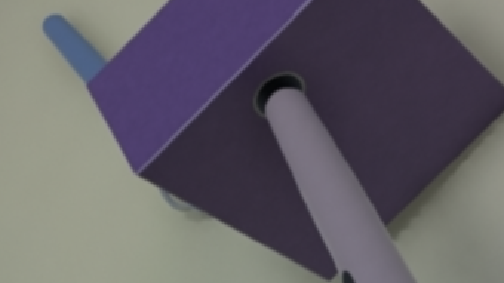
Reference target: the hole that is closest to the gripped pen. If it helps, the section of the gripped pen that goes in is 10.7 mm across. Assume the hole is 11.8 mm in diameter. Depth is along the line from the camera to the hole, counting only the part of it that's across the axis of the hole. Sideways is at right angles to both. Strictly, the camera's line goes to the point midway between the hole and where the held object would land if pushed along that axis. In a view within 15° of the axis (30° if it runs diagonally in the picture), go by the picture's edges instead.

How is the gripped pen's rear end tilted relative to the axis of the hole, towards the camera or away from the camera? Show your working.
If it were straight, the gripped pen would be seen about 45° from end-on
It's seen about 37° from end-on
Its rear end leans 45 - 37 = 8° towards the camera, so its leading end points away from the camera
=> towards
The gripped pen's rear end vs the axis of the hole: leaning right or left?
left
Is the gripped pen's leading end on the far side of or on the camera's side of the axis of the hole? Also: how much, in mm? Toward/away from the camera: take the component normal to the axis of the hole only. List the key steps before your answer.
Leading end at (284, 102), hole at (279, 95)
Gap along the axis ≈ 7.6 mm
Pushed straight in, it lands at (270, 83)
Its miss has a component of 14.9 px towards the camera
Scale that way ≈ 3.08 px/mm
Offset = 14.9 / 3.08 = 4.8 mm
=> 4.8 mm to the camera's side
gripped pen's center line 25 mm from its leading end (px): (317, 165)
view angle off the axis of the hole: 45 degrees
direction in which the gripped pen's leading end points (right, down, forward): [-0.37, -0.55, 0.75]
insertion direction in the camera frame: [-0.50, -0.59, 0.63]
